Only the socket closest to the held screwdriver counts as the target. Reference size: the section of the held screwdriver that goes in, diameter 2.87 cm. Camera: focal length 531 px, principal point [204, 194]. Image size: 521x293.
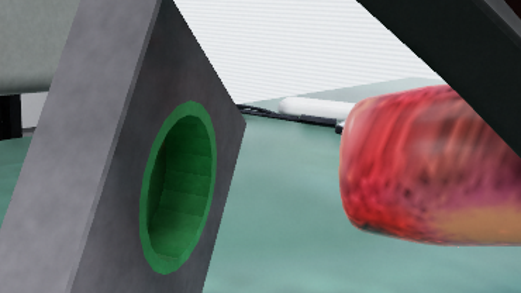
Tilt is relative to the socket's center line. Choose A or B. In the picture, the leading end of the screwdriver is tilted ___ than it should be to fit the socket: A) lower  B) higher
A
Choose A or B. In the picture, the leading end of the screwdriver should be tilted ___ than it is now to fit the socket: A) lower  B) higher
B
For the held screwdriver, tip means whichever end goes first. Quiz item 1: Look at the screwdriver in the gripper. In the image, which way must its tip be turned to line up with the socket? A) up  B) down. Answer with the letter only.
A
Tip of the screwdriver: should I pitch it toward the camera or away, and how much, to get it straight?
Toward, 9.5°
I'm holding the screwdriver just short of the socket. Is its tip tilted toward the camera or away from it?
Away from the camera.
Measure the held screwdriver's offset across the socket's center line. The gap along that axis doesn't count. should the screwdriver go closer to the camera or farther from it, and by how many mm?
closer to the camera, 6.8 mm
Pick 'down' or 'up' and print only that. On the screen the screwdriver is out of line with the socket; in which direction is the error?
up
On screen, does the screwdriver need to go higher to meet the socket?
No
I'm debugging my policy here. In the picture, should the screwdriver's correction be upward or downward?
Downward
